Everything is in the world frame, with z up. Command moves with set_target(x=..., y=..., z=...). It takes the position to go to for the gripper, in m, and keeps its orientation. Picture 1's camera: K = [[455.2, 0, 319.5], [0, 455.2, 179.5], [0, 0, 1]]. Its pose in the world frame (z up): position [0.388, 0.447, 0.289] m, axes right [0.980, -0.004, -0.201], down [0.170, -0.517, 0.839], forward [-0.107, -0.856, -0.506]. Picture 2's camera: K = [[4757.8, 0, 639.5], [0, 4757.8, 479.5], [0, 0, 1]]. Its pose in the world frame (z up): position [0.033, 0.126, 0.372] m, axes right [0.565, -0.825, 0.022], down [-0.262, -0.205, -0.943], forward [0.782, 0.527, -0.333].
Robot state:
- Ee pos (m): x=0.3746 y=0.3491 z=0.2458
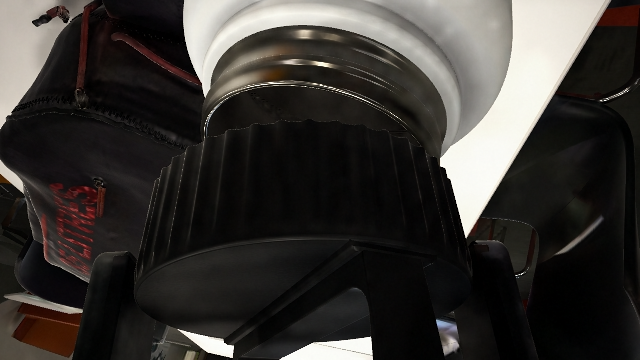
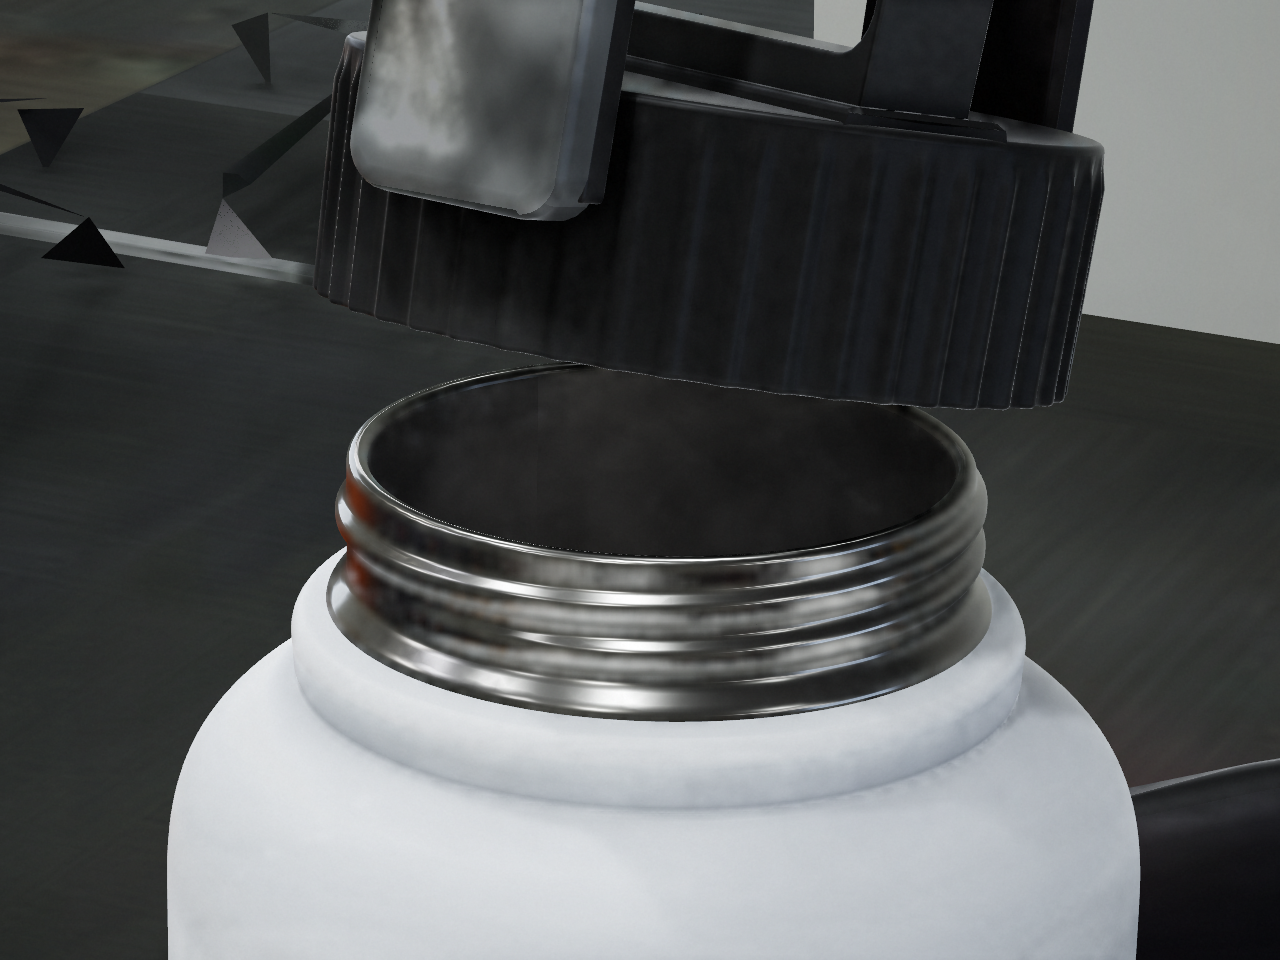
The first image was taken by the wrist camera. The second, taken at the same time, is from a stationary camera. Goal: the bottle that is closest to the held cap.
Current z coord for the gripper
0.2458
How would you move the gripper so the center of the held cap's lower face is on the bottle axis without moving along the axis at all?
set_target(x=0.3747, y=0.3518, z=0.2458)
